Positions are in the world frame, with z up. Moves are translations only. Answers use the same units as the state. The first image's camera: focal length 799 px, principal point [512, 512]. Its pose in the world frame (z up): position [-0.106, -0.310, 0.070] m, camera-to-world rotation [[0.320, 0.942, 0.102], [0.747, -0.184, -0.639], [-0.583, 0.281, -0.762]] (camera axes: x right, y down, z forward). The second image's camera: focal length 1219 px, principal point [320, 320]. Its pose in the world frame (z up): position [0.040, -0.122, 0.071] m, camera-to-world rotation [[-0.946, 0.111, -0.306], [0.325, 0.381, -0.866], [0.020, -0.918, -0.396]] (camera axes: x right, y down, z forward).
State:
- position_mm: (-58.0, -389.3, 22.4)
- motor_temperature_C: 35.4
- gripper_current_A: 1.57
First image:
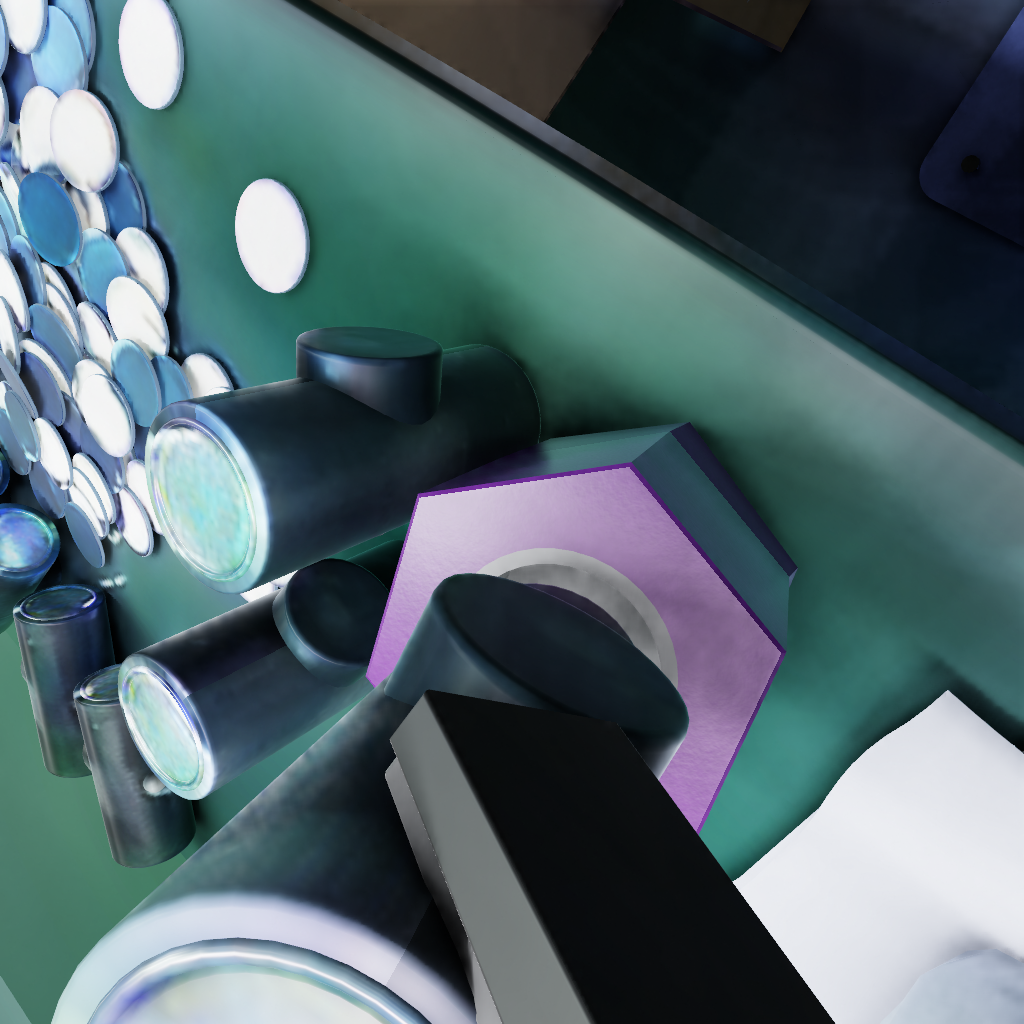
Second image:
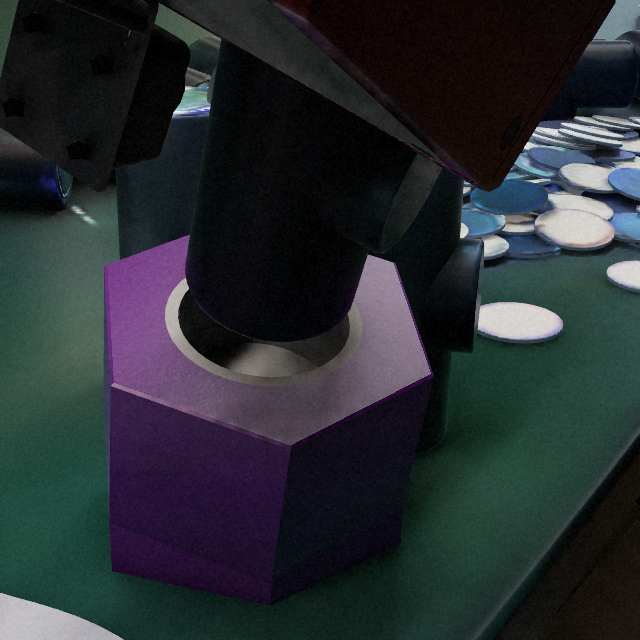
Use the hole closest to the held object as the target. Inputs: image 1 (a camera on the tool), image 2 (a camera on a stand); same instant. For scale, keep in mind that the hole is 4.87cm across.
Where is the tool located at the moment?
(-58.0, -389.3, 22.4)

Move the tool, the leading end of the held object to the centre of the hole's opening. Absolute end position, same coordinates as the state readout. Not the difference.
(-57.8, -393.5, 9.6)

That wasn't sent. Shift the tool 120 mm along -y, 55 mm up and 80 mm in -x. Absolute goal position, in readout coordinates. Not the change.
(-138.0, -509.3, 77.4)
